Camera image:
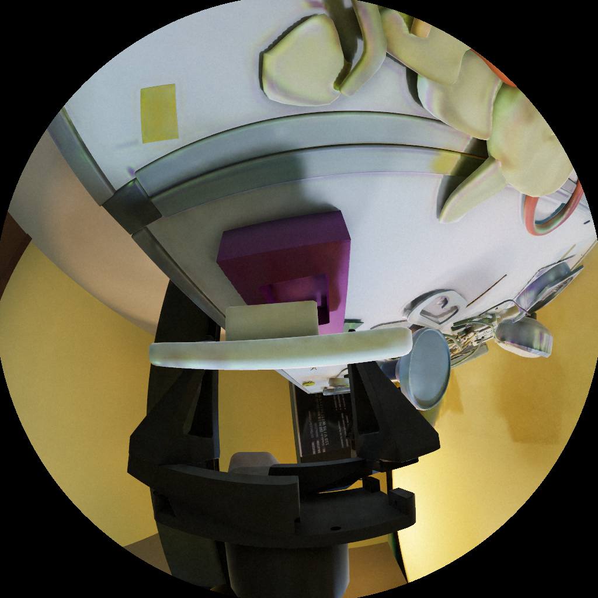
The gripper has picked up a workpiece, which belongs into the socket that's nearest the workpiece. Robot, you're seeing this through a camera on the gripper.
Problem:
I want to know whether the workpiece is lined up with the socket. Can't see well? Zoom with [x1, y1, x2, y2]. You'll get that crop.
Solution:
[130, 120, 400, 390]
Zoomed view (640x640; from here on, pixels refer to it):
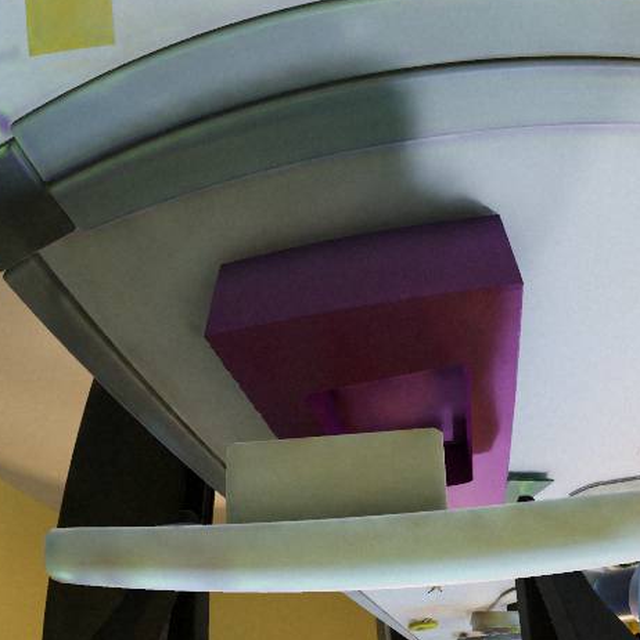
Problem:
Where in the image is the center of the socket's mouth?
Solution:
(404, 447)
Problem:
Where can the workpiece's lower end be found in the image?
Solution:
(349, 470)
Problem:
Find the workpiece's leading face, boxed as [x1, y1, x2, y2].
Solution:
[232, 420, 435, 498]
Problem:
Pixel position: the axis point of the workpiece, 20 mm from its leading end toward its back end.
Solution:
(354, 567)
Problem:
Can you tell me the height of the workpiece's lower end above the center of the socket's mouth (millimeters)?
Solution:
16 mm
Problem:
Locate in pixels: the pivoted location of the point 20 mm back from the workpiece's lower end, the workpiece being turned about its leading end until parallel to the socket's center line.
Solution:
(353, 564)
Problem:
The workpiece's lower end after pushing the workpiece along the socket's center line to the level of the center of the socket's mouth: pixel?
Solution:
(348, 407)
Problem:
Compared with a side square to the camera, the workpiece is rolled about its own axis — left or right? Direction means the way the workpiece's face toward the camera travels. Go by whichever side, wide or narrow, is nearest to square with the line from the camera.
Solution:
left
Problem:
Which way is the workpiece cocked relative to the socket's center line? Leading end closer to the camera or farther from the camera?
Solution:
closer
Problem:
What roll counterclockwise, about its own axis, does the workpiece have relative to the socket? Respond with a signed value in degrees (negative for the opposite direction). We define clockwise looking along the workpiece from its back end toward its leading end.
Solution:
-7
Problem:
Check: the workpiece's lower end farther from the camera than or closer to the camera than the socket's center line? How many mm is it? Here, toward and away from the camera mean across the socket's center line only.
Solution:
closer, 21 mm
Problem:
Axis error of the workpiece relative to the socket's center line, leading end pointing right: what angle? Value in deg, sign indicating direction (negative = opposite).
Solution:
0
